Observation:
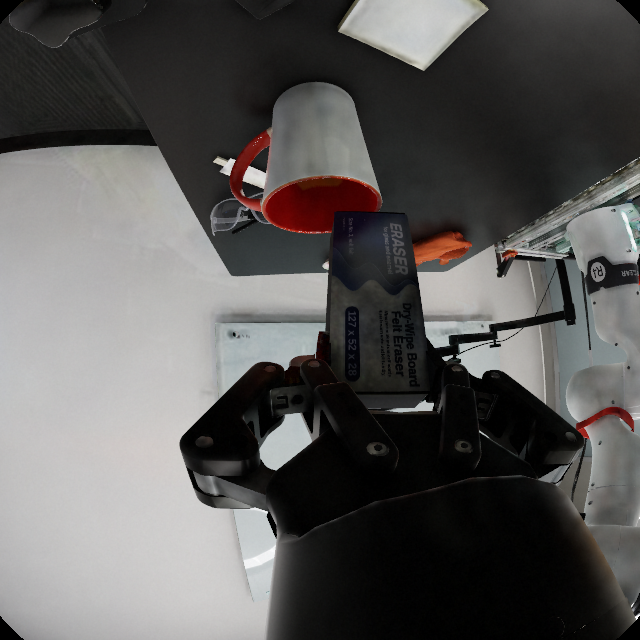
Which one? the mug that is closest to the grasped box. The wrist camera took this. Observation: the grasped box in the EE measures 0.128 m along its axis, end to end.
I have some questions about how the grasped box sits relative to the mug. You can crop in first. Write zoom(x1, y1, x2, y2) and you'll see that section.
zoom(190, 110, 550, 470)
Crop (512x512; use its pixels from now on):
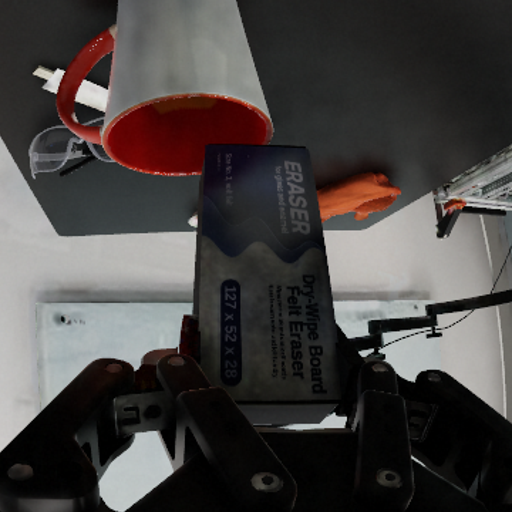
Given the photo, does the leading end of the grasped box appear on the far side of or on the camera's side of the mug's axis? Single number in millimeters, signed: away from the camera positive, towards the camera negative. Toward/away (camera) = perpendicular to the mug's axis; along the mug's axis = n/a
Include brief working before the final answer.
Leading end at (251, 164), mug at (188, 142)
Gap along the axis ≈ 14.7 mm
Pushed straight in, it lands at (247, 140)
Its miss has a component of 3.5 px away from the camera
Scale that way ≈ 0.88 px/mm
Offset = 3.5 / 0.88 = 4.0 mm
=> +4.0
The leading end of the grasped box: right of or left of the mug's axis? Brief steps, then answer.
Leading end at (251, 164), mug at (188, 142)
Gap along the axis ≈ 14.7 mm
Pushed straight in, it lands at (247, 140)
Its miss has a component of 59.8 px right
Scale that way ≈ 1.91 px/mm
Offset = 59.8 / 1.91 = 31.3 mm
=> Right
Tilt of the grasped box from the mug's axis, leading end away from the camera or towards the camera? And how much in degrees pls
Away, 24 degrees
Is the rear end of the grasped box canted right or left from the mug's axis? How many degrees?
Left, 2 degrees
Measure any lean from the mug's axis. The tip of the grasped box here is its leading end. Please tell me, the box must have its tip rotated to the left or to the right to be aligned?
To the left.
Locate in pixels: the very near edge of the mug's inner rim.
(176, 98)
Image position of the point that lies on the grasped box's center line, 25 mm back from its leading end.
(255, 198)
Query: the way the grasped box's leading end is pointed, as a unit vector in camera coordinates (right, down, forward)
[0.02, -0.86, 0.51]
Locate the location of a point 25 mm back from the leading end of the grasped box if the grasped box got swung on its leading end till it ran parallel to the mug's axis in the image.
(256, 209)
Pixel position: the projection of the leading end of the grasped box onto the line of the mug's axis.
(189, 166)
